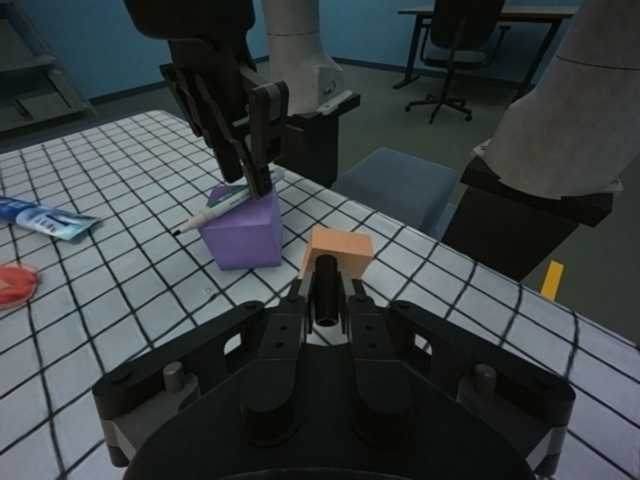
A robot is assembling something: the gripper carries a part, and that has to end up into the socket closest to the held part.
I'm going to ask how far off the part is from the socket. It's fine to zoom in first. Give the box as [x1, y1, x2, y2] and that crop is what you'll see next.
[270, 220, 400, 350]
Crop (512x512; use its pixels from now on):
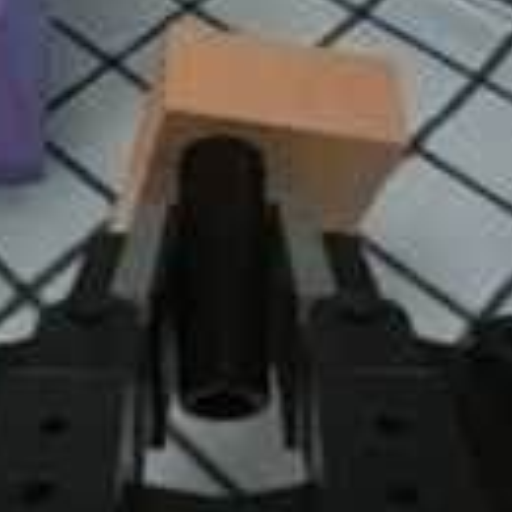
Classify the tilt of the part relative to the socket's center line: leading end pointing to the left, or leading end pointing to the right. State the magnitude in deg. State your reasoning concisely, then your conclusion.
Leading end at [221, 167]
30 mm back along its center line: [223, 330]
If it were straight, that would be at [224, 328]
The difference has a component of 1.1 px to the left
At about 6.74 px/mm, that's 1.1 / 6.74 = 0.2 mm
Its rear end leans asin(0.2 / 30) = 0° that way
So: 0 deg
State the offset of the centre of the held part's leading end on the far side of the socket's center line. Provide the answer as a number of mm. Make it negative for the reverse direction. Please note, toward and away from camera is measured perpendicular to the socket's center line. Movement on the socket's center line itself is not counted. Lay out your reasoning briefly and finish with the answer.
Leading end at [221, 167], socket at [220, 164]
Gap along the axis ≈ 5.2 mm
Pushed straight in, it lands at [221, 143]
Its miss has a component of 21.0 px nearer to the camera
Scale that way ≈ 3.53 px/mm
Offset = 21.0 / 3.53 = 5.9 mm
So: -5.9
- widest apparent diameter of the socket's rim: 90 px
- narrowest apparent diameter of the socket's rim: 55 px
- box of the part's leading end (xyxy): [177, 139, 266, 192]
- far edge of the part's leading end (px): [222, 192]
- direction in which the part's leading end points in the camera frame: [0.01, -0.75, 0.66]
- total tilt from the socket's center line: 2 deg
